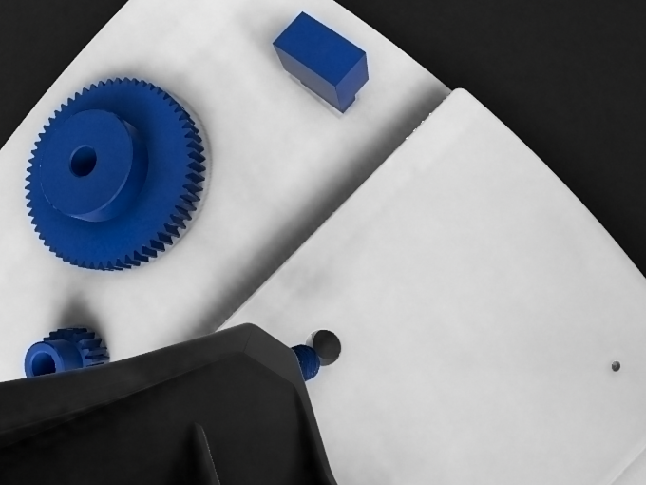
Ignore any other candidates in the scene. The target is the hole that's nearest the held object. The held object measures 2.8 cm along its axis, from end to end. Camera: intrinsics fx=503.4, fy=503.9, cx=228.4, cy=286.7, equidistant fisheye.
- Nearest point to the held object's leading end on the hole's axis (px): x=315, y=353

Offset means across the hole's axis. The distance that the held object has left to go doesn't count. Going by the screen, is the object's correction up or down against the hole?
The correction is up on the screen.
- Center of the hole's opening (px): x=322, y=347

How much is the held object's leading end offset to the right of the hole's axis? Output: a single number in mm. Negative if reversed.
-3

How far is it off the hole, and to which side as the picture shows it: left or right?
3 mm to the left
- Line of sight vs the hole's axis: 8.1°

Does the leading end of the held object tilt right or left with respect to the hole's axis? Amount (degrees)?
Hard to tell from this view: probably between 27.0° left and 24.0° right. A closer look or another angle would help.

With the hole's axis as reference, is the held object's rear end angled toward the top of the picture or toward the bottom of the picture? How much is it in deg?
Can't tell exactly from this view: probably between 7.0° up and 43.0° down. I'd look again from closer, or from another side.
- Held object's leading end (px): x=303, y=362
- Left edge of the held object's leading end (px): x=286, y=361
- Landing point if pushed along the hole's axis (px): x=312, y=355

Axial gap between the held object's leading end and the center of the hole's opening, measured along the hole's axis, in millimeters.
Hard to tell when looking along the axis: probably 13 to 27 mm. A side view would settle it.
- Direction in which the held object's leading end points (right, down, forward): [0.51, -0.02, 0.86]
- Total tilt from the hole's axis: 13.7°
